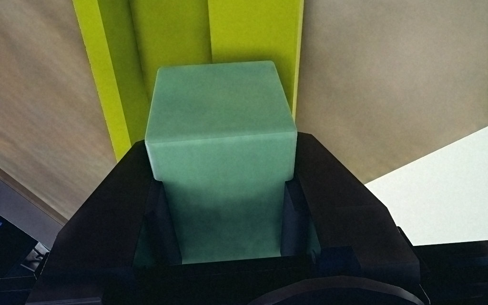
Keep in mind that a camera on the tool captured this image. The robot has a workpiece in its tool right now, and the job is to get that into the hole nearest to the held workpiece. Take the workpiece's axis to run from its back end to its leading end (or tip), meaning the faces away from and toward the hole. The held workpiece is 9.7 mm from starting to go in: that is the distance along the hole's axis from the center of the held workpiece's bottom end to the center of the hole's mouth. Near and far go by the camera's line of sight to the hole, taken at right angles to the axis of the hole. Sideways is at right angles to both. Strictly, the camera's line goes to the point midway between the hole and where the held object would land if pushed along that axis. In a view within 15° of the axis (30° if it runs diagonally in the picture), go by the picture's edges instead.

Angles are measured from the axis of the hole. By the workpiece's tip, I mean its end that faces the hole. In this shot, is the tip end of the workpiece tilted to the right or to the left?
It's tilted to the left.
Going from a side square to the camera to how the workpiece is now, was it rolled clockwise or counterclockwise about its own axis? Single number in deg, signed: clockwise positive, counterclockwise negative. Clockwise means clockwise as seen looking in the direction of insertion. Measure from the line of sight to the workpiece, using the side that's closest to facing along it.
-1.0
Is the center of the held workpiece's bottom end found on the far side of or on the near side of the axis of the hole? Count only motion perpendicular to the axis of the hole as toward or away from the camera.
Far side
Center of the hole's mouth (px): (166, 97)
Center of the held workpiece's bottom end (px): (223, 156)
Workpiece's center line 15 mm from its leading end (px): (225, 193)
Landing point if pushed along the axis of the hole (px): (230, 139)
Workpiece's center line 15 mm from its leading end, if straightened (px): (210, 188)
